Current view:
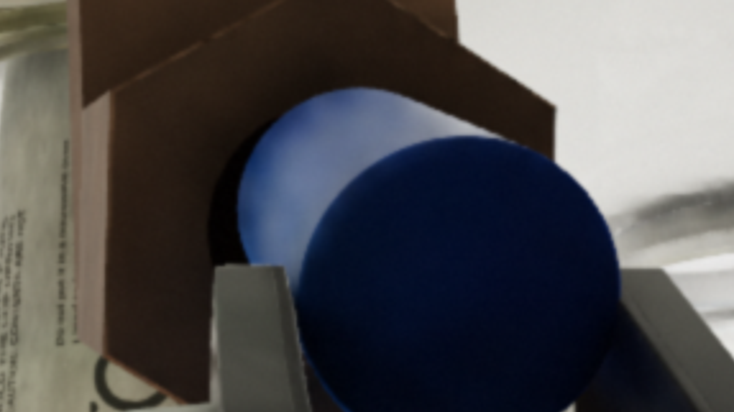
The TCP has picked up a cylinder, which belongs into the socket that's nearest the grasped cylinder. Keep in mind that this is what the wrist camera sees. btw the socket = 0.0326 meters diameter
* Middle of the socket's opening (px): [333, 230]
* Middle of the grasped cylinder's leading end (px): [355, 207]
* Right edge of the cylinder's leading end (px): [474, 208]
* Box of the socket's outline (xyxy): [207, 103, 456, 356]
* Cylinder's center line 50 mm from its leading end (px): [436, 279]
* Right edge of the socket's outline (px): [457, 230]
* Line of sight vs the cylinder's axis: 12°
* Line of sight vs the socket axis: 14°
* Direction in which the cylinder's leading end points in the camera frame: [-0.01, -0.19, 0.98]
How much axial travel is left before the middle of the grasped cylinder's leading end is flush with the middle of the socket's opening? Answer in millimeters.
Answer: Can't tell exactly when looking along the axis: roughly 0 to 22 mm. A look from the side would settle it.
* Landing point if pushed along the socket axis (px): [345, 207]
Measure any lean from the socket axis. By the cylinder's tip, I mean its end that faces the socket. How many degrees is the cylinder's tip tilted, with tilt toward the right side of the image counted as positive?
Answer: 5°
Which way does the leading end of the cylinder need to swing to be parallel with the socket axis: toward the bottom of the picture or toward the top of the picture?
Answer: Down
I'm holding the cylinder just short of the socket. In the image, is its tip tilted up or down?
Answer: Up
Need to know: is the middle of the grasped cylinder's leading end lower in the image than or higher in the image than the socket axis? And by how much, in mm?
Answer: Higher, 2.9 mm
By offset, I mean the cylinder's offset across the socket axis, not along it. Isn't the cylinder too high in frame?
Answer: Yes
